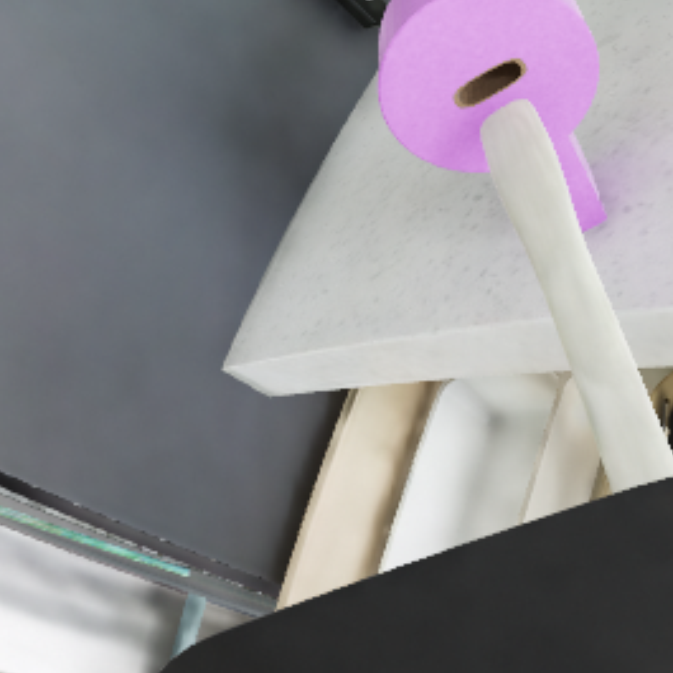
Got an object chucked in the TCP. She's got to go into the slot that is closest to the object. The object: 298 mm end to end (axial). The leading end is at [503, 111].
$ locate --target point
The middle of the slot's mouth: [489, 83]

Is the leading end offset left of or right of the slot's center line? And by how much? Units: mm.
2.3 mm right
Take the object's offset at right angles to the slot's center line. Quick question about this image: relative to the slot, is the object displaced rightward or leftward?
It's displaced rightward.
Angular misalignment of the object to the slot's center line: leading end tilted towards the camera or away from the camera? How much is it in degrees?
5 degrees towards
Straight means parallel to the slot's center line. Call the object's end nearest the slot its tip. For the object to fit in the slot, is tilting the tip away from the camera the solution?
Yes
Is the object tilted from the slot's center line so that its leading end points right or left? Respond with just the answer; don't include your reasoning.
left
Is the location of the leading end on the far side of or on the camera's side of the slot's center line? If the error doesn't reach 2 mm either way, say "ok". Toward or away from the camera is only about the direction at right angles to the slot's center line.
far side
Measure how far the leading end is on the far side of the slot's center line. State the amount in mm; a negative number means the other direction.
3.8
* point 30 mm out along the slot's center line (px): [499, 125]
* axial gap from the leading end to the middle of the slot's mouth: 15.1 mm
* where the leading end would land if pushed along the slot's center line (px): [498, 91]
